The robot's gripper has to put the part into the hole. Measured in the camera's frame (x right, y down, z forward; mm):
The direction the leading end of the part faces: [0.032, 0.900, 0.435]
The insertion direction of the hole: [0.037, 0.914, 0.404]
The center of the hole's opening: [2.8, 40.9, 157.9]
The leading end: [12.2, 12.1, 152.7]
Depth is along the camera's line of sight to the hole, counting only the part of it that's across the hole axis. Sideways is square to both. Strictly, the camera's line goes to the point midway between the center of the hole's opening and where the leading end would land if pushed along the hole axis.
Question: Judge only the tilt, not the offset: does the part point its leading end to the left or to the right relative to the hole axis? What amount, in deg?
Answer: 0 degrees
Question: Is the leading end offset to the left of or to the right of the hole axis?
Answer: Right
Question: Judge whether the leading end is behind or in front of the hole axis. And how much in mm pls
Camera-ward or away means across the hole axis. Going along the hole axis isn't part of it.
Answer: Behind, 7 mm
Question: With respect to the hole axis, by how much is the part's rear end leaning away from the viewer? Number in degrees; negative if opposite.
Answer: -2
